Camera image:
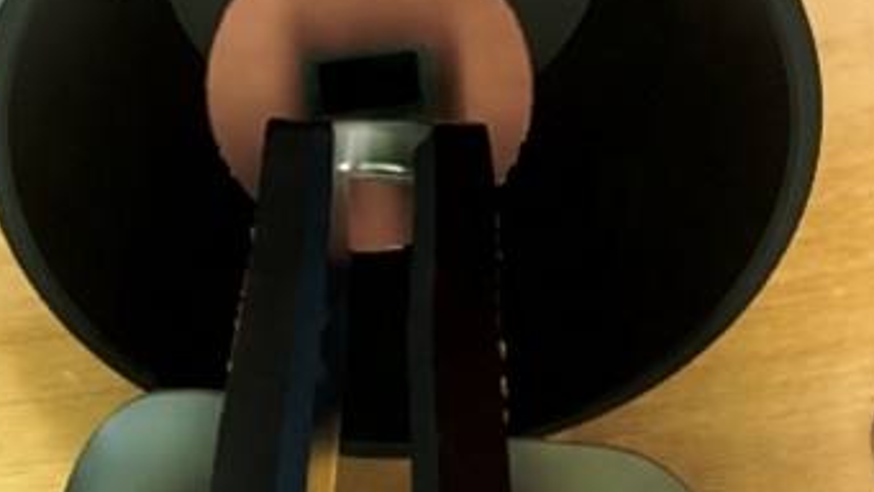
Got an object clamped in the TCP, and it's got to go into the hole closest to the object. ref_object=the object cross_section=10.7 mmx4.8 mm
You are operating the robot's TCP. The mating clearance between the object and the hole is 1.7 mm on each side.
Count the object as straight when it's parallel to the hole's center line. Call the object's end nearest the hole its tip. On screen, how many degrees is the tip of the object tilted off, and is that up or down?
13°, down

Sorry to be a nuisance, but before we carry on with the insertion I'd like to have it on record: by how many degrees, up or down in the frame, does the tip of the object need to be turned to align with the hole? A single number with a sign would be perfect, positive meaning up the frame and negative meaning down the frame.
+13°

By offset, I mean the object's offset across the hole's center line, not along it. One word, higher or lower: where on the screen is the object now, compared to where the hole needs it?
lower

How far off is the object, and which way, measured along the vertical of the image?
8.6 mm toward the bottom

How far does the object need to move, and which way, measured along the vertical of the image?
8.6 mm toward the top

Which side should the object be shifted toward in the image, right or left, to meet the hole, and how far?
Left, 2.8 mm

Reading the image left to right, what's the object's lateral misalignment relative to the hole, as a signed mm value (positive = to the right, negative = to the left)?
+2.8 mm

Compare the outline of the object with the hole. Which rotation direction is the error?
Clockwise

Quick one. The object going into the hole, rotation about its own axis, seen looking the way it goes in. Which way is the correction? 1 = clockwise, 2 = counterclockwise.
2

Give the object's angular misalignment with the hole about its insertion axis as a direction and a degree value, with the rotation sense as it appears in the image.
clockwise 10 deg

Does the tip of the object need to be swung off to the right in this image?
No.

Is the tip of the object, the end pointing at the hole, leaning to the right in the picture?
Yes

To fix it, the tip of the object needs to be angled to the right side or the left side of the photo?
It needs to be angled to the left side.
